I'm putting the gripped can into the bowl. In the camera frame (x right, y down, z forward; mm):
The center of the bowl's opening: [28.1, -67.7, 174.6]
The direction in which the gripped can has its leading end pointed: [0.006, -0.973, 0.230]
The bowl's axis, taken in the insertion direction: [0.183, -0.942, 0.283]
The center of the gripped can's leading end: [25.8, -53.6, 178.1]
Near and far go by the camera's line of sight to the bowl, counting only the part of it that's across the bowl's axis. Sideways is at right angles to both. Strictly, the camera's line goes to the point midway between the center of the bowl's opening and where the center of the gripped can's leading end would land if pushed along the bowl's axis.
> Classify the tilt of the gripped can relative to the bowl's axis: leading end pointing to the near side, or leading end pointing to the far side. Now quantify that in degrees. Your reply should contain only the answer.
near side, 4 degrees

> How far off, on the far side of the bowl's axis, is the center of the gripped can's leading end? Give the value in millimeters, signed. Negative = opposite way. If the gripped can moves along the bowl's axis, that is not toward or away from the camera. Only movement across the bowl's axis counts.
7.5

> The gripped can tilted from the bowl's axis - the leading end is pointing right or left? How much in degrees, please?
left, 10 degrees

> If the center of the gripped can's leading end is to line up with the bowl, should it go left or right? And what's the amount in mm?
right, 0.3 mm
